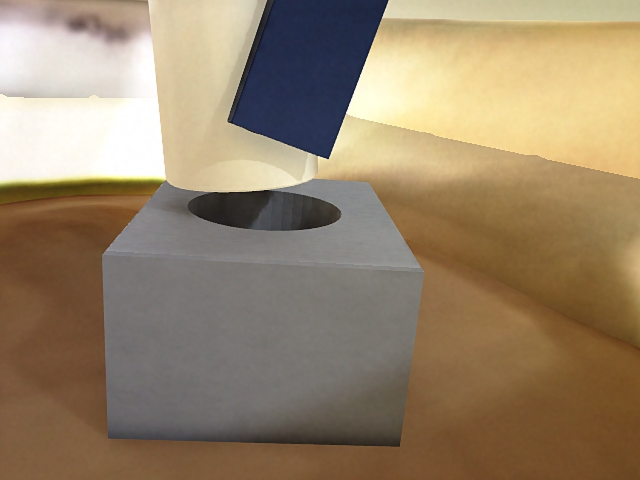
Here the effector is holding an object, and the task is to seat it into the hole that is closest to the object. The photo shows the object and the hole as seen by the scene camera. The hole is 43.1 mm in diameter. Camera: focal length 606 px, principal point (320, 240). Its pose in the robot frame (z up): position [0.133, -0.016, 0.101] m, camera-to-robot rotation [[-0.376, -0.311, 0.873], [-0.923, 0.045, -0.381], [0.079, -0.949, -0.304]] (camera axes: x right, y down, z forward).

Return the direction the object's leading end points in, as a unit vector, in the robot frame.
[-0.06, -0.09, -0.99]
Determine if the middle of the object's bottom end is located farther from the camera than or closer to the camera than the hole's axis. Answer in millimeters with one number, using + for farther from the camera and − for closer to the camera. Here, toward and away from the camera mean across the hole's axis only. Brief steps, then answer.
Leading end at (243, 176), hole at (265, 207)
Gap along the axis ≈ 8.2 mm
Pushed straight in, it lands at (241, 205)
Its miss has a component of 1.6 px farther from the camera
Scale that way ≈ 0.91 px/mm
Offset = 1.6 / 0.91 = 1.8 mm
=> 1.8
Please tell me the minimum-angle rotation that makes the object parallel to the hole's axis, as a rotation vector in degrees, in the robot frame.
[5, -3, 0]
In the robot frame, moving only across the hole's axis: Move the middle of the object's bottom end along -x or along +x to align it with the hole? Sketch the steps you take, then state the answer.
Move right ≈ 6.7 mm, along [-0.29, -0.96, 0.00]
Move farther from the camera ≈ -1.8 mm, along [0.96, -0.29, 0.00]
x: 6.7 × -0.29 + -1.8 × 0.96 = -3.7 mm
=> -x
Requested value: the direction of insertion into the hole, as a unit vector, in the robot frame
[0.00, 0.00, -1.00]
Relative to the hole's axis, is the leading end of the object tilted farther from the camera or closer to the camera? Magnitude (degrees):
closer, 2°
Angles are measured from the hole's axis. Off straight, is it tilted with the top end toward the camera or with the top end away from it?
Top away
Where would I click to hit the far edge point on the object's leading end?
(245, 164)
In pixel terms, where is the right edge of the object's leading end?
(317, 173)
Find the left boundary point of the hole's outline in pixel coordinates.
(187, 203)
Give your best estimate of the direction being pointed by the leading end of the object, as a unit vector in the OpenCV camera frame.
[0.02, 0.96, 0.29]
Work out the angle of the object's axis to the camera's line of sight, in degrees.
80°
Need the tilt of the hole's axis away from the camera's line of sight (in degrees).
75°
